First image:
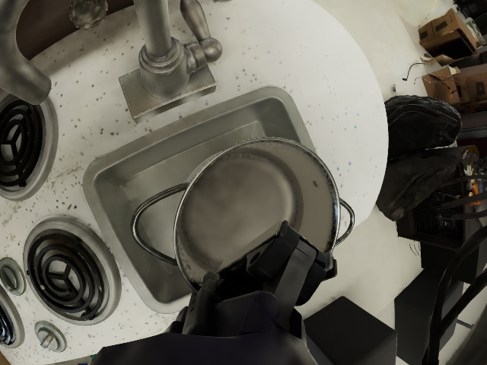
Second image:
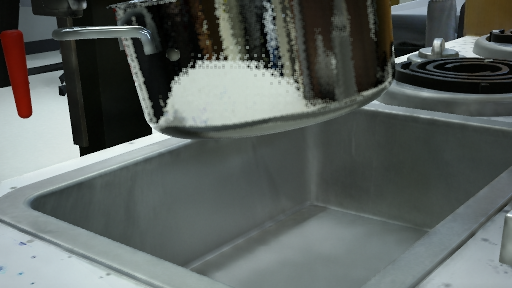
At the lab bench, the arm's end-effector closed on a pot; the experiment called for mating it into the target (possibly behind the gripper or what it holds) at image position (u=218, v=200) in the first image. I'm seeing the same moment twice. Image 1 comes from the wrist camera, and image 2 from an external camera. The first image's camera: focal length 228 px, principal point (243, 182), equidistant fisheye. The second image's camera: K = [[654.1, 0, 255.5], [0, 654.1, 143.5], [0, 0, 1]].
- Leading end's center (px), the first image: (240, 213)
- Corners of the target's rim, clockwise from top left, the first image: (89, 177), (279, 93), (330, 217), (160, 307)
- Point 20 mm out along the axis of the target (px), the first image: (221, 203)
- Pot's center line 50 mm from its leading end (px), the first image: (264, 229)
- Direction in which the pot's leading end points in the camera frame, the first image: [-0.36, -0.11, 0.93]
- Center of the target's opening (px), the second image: (311, 164)
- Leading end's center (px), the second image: (272, 109)
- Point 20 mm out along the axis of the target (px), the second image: (311, 124)
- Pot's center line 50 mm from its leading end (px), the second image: (252, 3)
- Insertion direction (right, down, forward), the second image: [0.03, 0.96, 0.29]
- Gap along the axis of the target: 28 mm
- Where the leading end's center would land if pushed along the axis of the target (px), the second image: (273, 165)
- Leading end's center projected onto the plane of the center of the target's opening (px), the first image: (234, 209)
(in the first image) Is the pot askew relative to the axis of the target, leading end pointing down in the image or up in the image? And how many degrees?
Up, 5°
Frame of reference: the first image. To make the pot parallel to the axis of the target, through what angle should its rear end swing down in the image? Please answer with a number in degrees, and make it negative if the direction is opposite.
-5
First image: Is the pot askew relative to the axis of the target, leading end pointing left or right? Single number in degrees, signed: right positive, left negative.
-7
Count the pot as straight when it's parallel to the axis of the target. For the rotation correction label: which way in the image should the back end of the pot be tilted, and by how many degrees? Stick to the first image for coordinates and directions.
Left, 7°
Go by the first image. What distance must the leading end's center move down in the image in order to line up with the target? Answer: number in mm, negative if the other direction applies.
-9
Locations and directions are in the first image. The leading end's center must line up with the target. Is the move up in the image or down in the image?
Up
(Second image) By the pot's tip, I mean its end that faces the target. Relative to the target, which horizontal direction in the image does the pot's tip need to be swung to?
Left
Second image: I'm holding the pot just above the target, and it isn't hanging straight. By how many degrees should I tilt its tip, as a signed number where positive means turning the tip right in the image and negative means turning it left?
-9°
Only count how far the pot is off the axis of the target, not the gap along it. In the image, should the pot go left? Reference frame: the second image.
No
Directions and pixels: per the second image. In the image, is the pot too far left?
Yes
